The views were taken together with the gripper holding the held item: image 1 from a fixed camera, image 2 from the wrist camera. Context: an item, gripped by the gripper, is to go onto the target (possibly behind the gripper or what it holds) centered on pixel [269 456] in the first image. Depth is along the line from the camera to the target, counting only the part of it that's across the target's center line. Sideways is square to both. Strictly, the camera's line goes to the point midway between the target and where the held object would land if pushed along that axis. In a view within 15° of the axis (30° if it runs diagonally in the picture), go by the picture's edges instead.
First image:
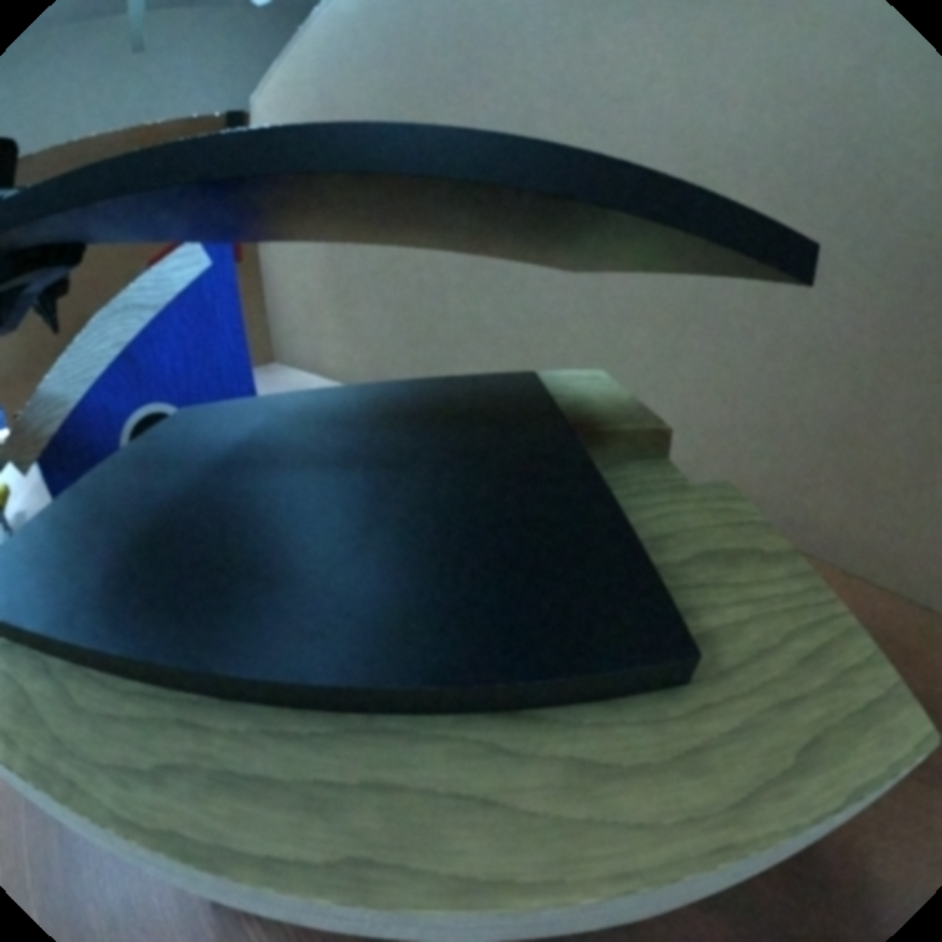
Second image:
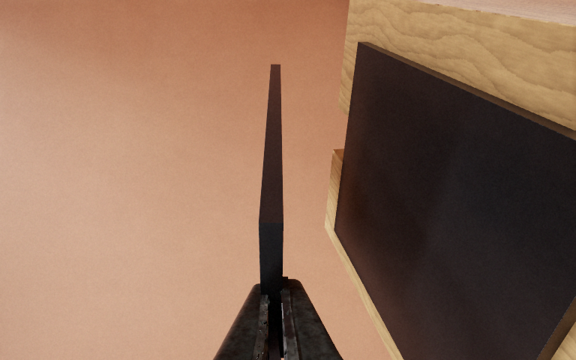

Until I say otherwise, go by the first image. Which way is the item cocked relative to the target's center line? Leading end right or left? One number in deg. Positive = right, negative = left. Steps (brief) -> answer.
Leading end at (333, 228)
10 mm back along its center line: (339, 184)
If it were straight, that would be at (330, 185)
The difference has a component of 9.1 px right
At about 4.67 px/mm, that's 9.1 / 4.67 = 1.9 mm
Its rear end leans asin(1.9 / 10) = 11° that way, so its leading end points left
So: -11
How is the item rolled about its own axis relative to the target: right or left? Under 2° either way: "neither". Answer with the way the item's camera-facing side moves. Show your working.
Across its leading end, its midline runs from (113, 243) to (633, 272)
Matched to the target, that would run from (111, 243) to (631, 272)
So it's rolled about 1° left
So: neither
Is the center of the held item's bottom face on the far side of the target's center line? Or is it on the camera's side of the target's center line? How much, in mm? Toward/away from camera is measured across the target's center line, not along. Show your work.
The first image: leading end at (333, 228), target at (269, 456)
The second image: leading end at (280, 233), target at (401, 218)
Let g be the gap along the axis, d the offset away from the first image's camera, and s the offset to the right in the first image
s ≈ 21.5 mm
In the first image it looks 44.3 mm out along the axis: 0.94 g + 0.34 d - 0.04 s = 44.3
In the second image it looks 0.4 mm across the axis (down is positive): 0.96 d - 0.29 s = 0.4
Solving: g = 45.5 mm, d = 6.9 mm
So: 6.9 mm to the far side
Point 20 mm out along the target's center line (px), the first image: (248, 366)
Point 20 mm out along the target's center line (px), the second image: (355, 223)
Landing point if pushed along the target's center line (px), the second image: (377, 222)
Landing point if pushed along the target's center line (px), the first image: (359, 425)
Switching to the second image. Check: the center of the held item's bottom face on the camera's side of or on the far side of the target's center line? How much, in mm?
22.6 mm to the far side
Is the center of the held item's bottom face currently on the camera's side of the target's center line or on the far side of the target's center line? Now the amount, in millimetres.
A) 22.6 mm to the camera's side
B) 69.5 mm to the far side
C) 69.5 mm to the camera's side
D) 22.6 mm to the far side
D
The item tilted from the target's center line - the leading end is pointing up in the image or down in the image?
Down
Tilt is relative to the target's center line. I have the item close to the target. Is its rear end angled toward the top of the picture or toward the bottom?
Top
